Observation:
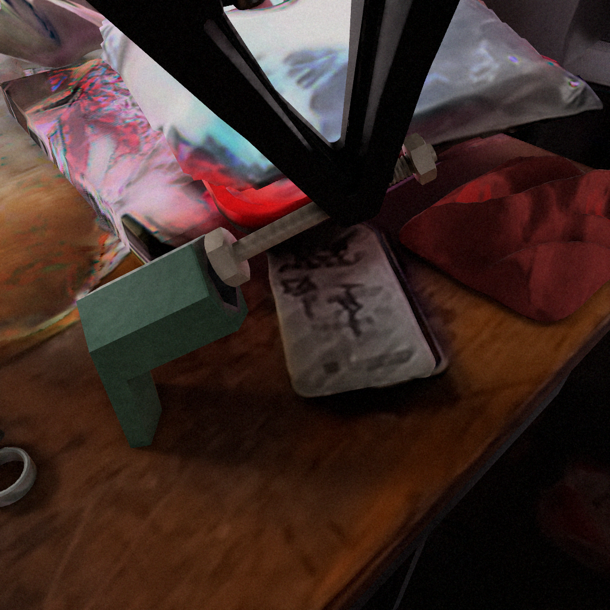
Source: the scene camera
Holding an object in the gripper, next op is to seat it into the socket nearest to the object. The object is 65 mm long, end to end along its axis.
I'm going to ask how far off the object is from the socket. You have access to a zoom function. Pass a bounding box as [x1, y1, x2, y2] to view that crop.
[150, 150, 340, 340]
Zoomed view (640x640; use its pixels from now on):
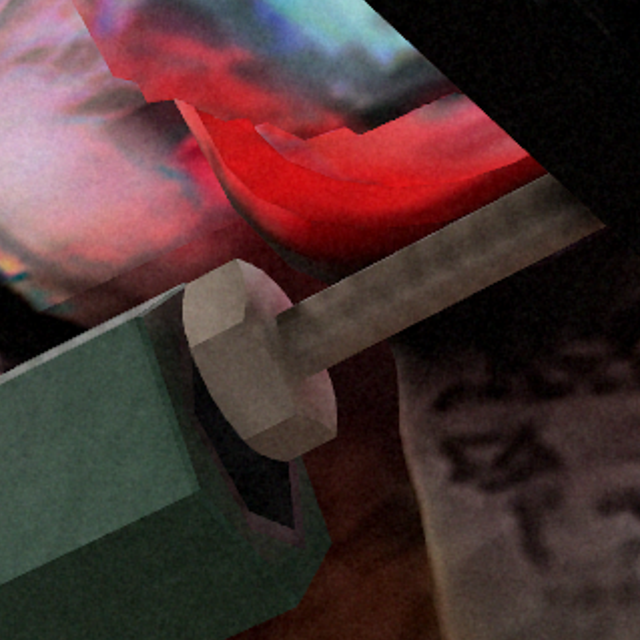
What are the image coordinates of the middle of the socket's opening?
(244, 437)
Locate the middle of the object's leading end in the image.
(229, 378)
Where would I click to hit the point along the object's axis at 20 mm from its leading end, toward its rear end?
(437, 271)
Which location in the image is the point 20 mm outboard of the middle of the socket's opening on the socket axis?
(450, 339)
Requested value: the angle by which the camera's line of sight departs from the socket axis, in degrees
72
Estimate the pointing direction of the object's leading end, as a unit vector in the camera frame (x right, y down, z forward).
[-0.89, 0.43, 0.18]
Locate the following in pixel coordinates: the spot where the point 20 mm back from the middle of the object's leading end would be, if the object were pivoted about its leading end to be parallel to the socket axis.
(439, 276)
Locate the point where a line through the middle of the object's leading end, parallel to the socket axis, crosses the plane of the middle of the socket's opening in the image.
(209, 387)
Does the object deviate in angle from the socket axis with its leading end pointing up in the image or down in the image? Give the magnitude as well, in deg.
1° down
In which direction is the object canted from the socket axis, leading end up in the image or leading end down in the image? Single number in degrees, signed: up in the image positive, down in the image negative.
-1
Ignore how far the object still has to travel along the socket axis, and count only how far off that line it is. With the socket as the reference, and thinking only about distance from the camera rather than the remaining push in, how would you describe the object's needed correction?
Further from the camera
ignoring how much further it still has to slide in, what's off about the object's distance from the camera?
it's too close
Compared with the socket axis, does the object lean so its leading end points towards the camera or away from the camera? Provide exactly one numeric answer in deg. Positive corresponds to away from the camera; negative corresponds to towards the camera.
-1
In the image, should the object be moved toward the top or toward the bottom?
Bottom
